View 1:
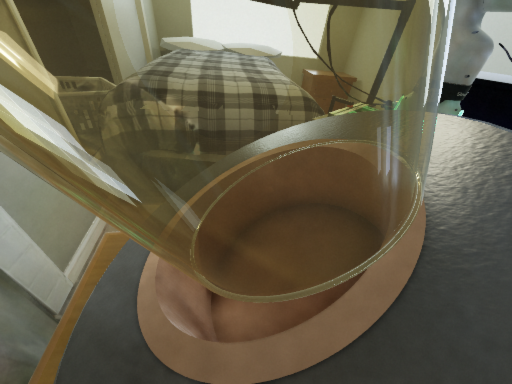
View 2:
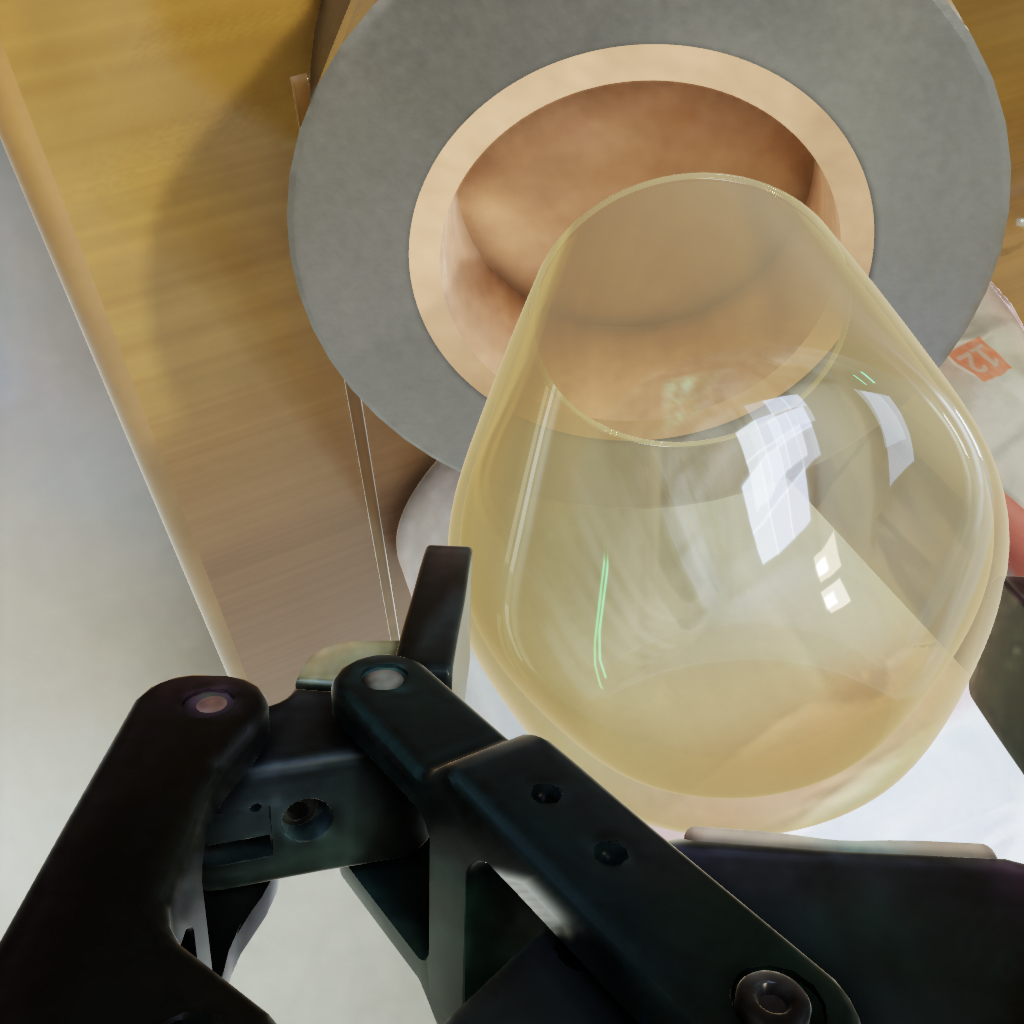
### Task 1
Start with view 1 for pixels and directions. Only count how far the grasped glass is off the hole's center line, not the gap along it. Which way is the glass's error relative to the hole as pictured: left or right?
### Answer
Right
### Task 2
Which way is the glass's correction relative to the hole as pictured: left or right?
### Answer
Left
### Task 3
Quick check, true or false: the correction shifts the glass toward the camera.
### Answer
False
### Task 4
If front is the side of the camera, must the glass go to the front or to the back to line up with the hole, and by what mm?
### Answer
To the back, 9.2 mm.
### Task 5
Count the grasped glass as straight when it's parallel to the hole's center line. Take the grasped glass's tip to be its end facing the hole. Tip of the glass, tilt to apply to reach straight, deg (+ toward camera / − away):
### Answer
-4°
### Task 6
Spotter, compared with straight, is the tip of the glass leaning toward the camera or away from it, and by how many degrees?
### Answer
Toward the camera, 4°
